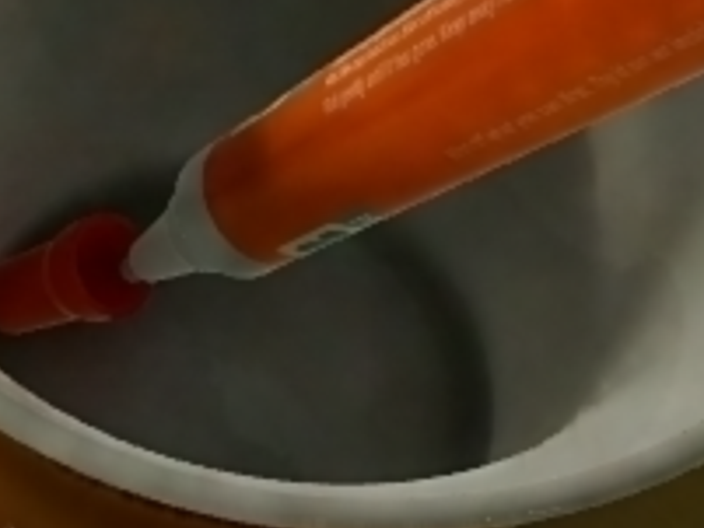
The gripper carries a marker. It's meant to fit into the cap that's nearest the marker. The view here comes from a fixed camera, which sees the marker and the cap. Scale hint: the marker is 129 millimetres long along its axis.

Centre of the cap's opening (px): (112,264)
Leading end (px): (128,271)
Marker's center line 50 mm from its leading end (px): (386,126)
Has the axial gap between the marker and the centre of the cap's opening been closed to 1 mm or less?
Yes
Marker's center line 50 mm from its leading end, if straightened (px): (442,178)
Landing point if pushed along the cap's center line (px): (124,272)
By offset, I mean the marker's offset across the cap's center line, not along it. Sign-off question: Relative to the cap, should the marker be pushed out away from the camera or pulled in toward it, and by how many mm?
In toward the camera, 2 mm
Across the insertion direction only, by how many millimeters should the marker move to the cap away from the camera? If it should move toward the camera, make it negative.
-2 mm
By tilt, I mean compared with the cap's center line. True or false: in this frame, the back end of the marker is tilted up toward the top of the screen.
True
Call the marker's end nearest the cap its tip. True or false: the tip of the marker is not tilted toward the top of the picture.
True
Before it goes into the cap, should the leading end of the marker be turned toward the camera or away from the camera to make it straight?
toward
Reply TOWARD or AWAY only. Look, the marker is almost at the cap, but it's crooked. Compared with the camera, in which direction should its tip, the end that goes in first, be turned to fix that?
TOWARD
